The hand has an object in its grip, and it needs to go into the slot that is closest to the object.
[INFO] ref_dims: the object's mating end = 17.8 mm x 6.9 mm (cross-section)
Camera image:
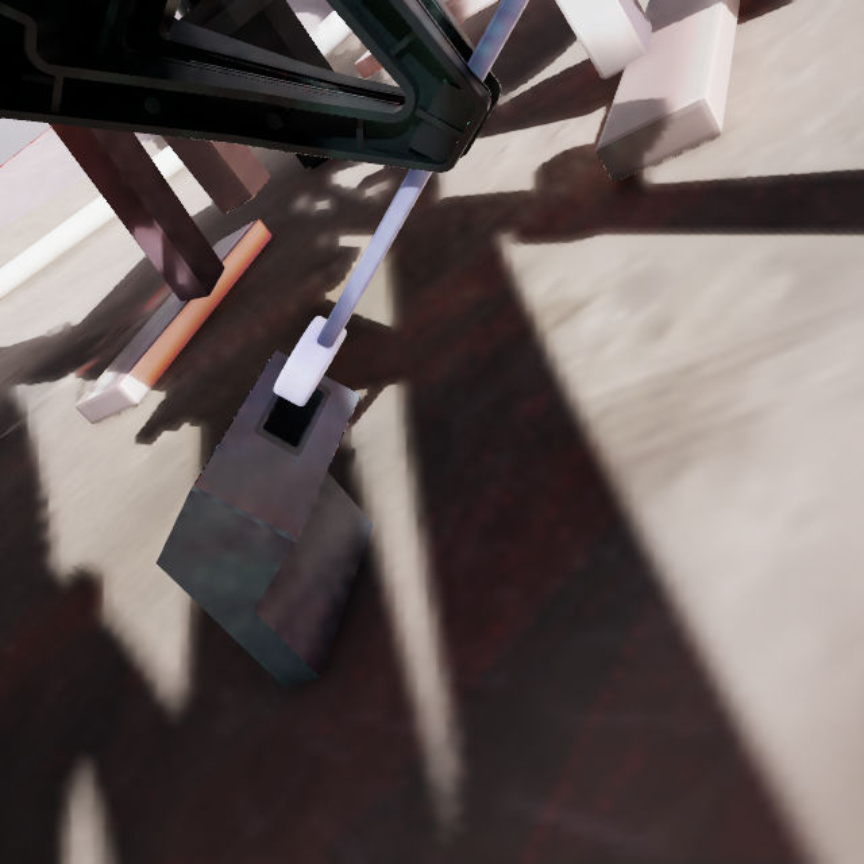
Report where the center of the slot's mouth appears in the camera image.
[294, 409]
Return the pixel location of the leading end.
[291, 394]
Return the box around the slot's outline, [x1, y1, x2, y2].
[259, 373, 325, 448]
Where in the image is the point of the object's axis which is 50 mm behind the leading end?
[405, 188]
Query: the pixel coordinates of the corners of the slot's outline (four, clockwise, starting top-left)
[290, 373], [325, 392], [298, 448], [259, 428]
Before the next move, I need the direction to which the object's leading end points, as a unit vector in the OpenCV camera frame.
[-0.48, 0.70, 0.53]
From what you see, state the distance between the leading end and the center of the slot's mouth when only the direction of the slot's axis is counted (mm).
3 mm
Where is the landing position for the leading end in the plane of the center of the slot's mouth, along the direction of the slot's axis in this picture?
[286, 405]
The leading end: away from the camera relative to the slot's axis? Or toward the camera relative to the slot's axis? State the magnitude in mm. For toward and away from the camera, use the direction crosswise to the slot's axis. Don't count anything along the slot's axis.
0 mm
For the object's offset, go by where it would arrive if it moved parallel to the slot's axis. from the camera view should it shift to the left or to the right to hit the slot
to the right
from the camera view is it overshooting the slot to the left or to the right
to the left
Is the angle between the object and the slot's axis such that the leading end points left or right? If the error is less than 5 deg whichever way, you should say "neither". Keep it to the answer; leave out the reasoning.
neither
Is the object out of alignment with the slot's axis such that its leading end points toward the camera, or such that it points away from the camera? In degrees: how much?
Toward, 7 deg
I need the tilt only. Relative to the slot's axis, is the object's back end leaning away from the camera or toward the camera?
Away
